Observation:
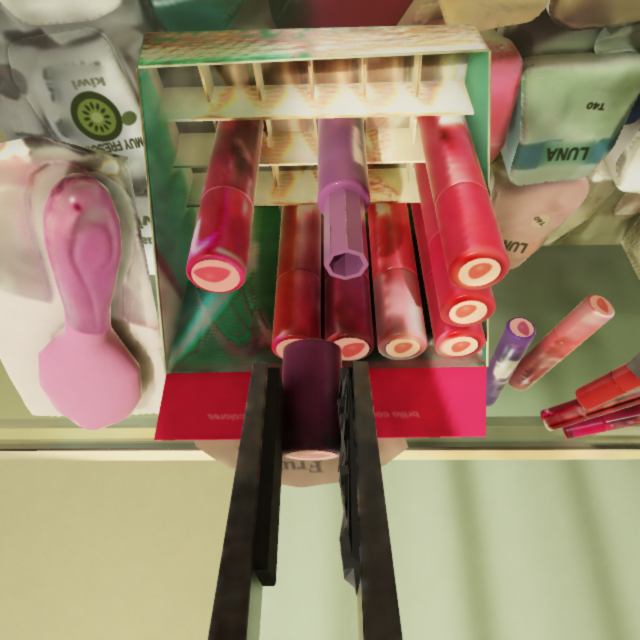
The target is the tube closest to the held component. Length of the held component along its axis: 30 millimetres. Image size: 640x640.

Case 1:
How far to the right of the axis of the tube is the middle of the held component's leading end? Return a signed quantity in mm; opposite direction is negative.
-10.0
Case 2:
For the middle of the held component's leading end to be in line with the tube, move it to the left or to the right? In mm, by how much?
Right, 10.0 mm
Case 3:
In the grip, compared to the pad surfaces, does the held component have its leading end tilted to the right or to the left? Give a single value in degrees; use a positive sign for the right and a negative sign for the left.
0
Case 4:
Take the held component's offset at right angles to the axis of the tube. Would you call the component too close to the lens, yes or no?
No
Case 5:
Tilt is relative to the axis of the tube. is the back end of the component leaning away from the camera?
yes
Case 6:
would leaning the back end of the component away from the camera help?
no
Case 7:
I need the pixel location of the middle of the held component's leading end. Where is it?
(312, 349)
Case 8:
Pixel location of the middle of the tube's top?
(346, 264)
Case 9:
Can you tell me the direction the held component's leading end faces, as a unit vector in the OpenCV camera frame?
[0.00, -0.90, 0.43]
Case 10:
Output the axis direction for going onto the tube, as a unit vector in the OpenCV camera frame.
[0.00, -0.80, 0.60]
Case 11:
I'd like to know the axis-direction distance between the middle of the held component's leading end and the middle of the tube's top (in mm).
19.0 mm
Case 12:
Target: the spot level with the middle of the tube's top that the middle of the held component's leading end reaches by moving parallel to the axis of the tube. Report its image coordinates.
(313, 298)
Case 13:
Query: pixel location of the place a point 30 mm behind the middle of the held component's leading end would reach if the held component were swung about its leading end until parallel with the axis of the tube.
(310, 447)
